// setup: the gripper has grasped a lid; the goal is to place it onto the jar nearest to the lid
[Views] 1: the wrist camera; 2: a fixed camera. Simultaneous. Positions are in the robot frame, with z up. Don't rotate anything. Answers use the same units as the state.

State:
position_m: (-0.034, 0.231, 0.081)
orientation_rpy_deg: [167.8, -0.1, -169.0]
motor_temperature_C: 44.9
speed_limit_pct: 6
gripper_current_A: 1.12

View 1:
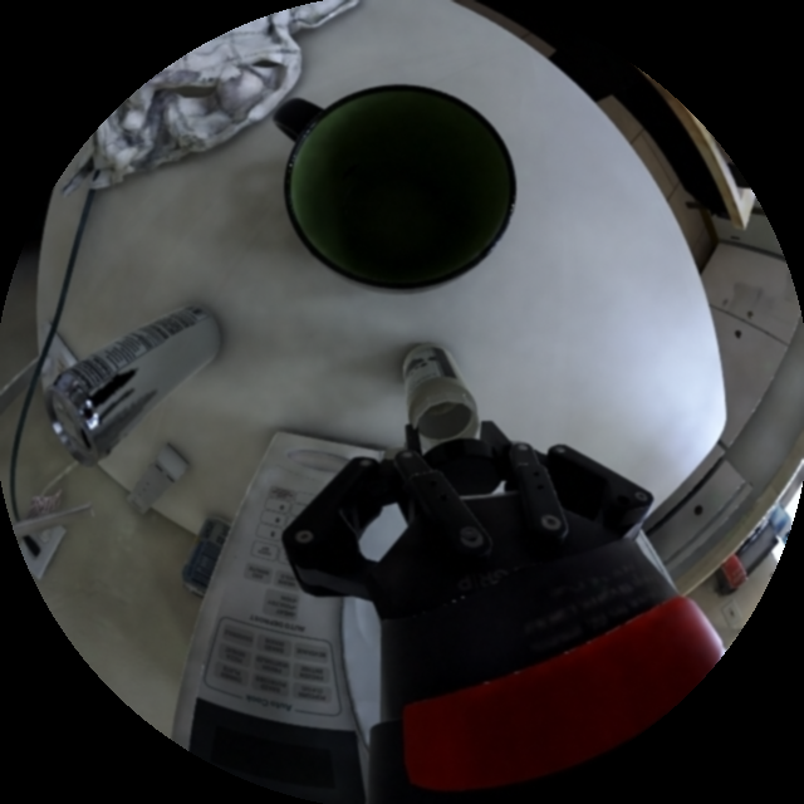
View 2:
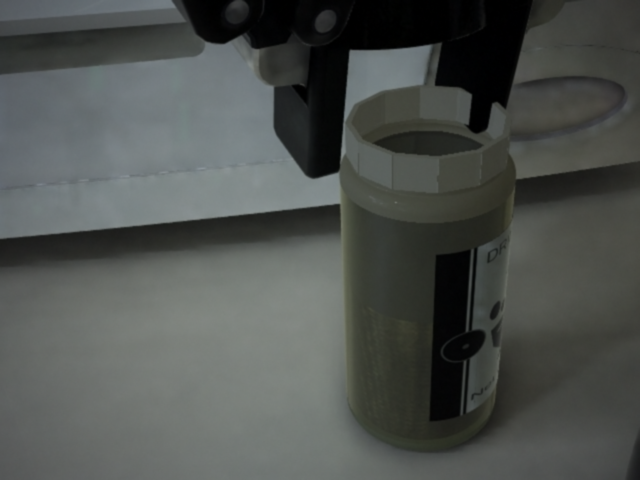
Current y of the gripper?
0.231
